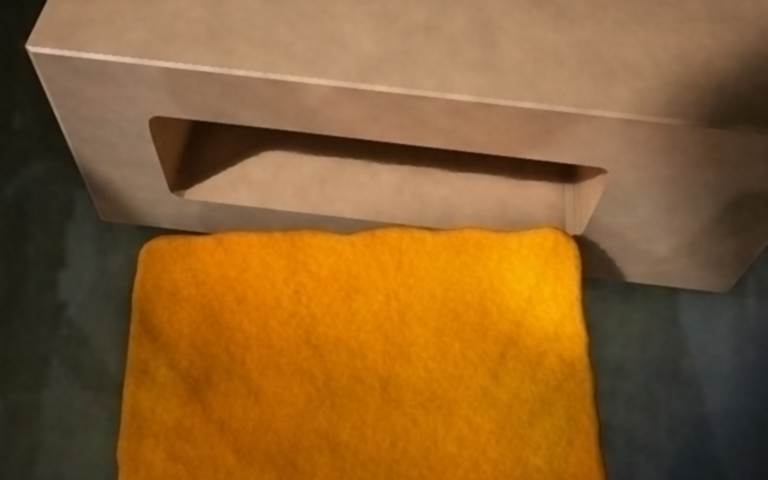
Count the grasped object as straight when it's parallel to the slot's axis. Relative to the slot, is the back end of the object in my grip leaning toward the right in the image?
Yes
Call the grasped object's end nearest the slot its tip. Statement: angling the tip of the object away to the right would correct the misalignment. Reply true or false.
true
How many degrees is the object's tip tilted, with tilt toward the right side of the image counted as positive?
-9°
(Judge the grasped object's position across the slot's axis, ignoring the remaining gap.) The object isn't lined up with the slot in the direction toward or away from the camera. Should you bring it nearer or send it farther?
Nearer
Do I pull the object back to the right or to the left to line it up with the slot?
right
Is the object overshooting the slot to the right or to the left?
left
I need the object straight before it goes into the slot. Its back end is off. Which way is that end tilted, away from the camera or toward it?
Away from the camera.
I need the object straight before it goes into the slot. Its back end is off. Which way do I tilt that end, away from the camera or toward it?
Toward the camera.
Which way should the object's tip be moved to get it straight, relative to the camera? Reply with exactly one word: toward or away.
away
